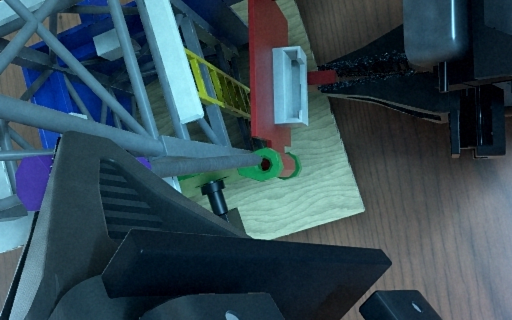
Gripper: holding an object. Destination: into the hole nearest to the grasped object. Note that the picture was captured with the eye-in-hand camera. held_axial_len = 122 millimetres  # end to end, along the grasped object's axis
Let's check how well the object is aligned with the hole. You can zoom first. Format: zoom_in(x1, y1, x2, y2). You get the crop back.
zoom_in(210, 110, 310, 210)
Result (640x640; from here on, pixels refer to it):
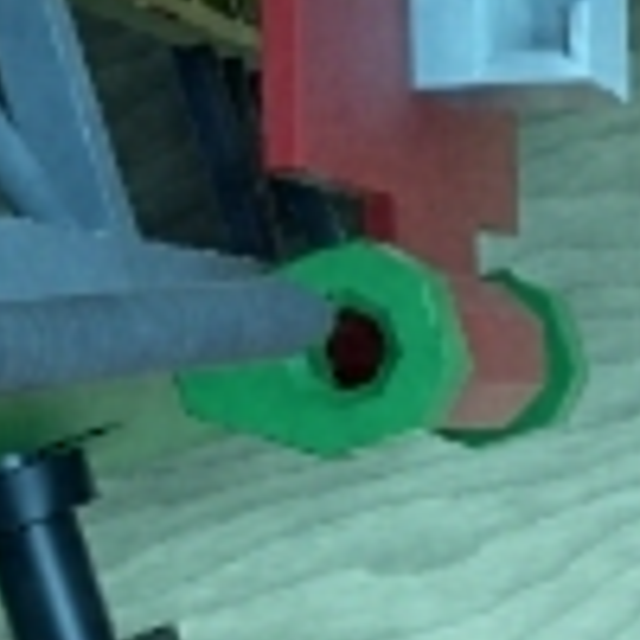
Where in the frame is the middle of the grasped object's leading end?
[323, 313]
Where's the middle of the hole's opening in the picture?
[341, 348]
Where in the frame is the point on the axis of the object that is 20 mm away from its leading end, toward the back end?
[176, 329]
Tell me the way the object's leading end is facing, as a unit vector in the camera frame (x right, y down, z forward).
[0.52, -0.06, 0.85]
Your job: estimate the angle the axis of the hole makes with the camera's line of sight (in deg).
13
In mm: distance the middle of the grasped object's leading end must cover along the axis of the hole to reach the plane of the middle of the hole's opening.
Can't tell exactly from nearly end-on: roughly 7 to 34 mm. A look from the side would help.
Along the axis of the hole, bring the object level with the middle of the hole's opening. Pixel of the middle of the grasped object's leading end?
[381, 320]
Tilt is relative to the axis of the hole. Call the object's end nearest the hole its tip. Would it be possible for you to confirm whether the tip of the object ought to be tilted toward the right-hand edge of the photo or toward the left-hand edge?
It ought to be tilted toward the left-hand edge.
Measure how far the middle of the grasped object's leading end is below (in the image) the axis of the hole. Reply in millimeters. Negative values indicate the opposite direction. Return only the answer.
-2
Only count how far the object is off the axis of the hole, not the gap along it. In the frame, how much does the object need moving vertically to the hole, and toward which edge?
2 mm, toward the bottom edge
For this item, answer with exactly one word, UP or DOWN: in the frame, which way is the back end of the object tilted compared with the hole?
DOWN
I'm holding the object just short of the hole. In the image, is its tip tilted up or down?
Up
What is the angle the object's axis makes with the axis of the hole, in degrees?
18
